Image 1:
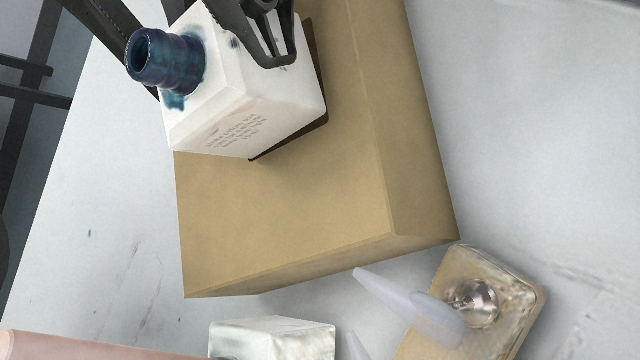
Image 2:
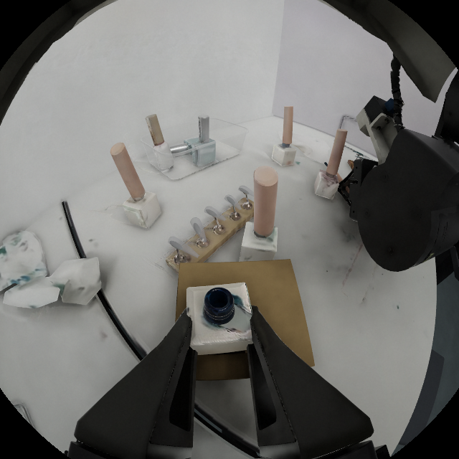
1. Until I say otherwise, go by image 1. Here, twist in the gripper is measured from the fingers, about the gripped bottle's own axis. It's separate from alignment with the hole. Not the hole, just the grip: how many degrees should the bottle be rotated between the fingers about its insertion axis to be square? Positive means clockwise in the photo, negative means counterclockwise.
6°

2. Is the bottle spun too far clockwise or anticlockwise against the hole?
anticlockwise

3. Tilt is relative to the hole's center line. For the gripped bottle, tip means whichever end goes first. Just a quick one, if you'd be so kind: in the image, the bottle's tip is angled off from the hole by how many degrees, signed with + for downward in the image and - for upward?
-3°

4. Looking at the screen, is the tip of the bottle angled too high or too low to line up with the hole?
Too high

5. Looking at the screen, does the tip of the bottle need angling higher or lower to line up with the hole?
Lower

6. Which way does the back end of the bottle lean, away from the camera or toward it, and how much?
Toward the camera, 4 degrees.

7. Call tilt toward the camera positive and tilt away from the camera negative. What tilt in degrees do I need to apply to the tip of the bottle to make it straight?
+4°
